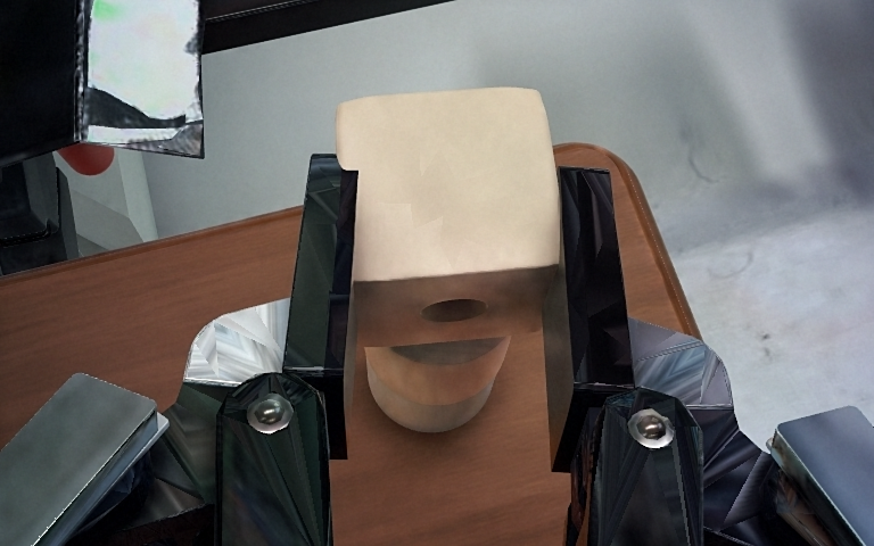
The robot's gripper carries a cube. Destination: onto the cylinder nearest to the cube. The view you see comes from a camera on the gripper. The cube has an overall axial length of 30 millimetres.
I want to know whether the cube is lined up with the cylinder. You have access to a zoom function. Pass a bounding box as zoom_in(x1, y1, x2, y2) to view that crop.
zoom_in(280, 110, 580, 410)
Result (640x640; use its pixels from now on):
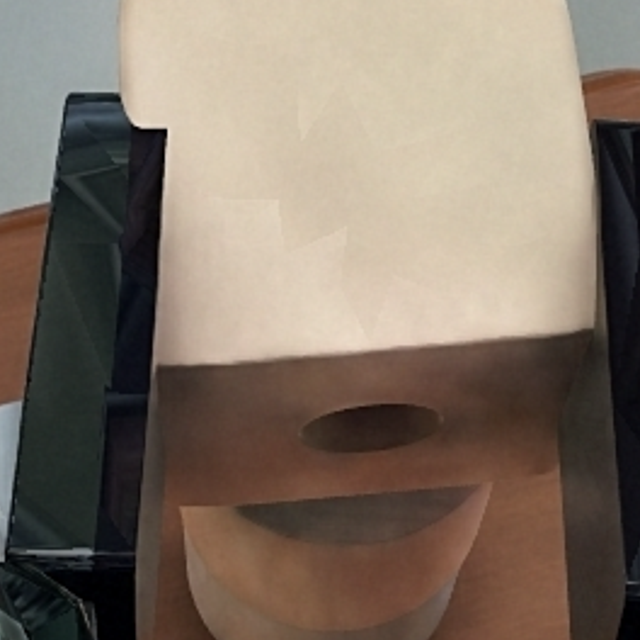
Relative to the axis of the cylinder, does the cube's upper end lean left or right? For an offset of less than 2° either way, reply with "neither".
neither
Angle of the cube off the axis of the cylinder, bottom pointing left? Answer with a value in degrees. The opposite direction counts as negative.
0
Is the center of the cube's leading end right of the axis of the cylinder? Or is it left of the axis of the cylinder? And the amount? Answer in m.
0.000 m
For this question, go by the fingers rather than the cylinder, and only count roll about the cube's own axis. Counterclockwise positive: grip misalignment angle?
+8°
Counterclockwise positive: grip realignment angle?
-8°
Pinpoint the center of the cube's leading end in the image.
(343, 322)
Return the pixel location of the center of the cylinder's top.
(341, 371)
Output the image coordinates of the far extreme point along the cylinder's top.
(354, 208)
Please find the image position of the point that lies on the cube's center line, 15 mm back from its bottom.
(351, 242)
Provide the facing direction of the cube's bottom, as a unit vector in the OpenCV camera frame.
[-0.03, 0.36, 0.93]
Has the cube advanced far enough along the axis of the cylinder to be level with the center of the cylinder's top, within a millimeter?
No
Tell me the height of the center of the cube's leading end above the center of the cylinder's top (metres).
0.011
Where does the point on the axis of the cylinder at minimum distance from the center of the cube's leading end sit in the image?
(345, 319)
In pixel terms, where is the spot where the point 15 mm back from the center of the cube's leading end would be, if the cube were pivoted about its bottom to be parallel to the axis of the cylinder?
(350, 239)
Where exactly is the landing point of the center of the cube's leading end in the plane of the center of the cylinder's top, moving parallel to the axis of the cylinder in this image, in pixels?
(339, 374)
